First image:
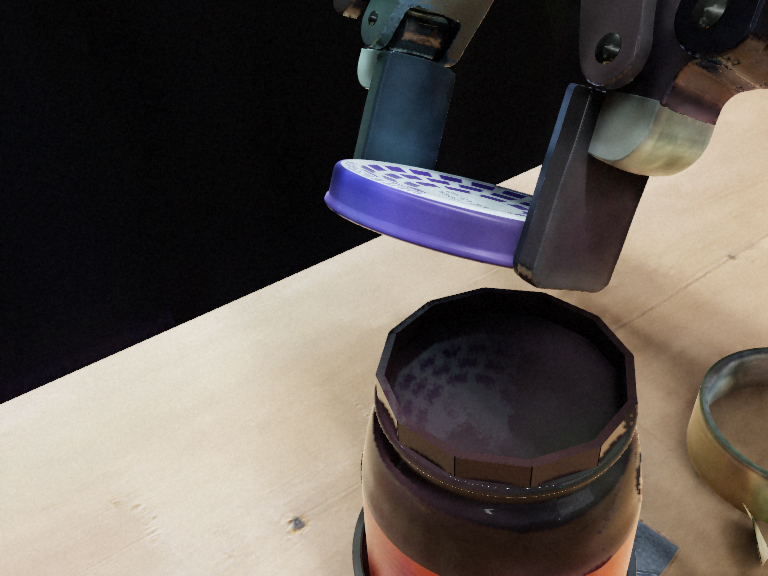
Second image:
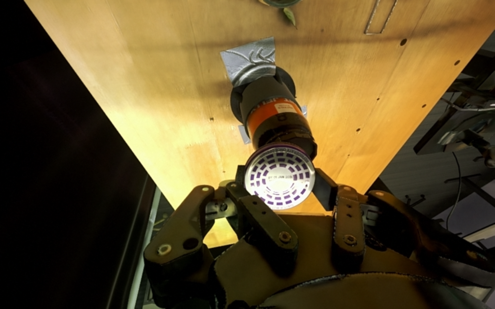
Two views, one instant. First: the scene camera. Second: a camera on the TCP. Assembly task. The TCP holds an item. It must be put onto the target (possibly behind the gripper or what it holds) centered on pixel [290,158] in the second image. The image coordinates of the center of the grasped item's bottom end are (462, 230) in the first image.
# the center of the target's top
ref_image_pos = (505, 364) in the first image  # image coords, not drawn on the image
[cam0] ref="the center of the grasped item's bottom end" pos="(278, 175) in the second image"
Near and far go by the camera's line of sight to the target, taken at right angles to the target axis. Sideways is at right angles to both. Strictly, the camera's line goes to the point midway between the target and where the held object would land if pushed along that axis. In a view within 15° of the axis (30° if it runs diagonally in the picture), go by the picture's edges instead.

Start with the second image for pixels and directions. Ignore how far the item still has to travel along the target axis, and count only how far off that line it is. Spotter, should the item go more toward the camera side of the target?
No
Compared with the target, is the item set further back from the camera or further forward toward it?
Further forward
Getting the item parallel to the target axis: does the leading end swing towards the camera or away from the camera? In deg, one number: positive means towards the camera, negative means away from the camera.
26.8
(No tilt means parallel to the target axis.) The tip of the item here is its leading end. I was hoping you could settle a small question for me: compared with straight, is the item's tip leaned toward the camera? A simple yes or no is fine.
No
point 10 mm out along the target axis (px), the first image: (507, 331)
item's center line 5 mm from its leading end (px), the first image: (467, 210)
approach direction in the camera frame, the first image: [0.05, 0.80, 0.60]
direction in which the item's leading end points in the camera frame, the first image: [-0.22, 0.94, 0.25]
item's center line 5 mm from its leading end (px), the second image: (279, 178)
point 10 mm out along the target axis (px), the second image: (294, 165)
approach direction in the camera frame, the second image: [-0.17, -0.69, 0.70]
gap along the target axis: 23.9 mm
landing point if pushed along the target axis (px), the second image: (271, 157)
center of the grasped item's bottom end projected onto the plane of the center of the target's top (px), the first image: (461, 310)
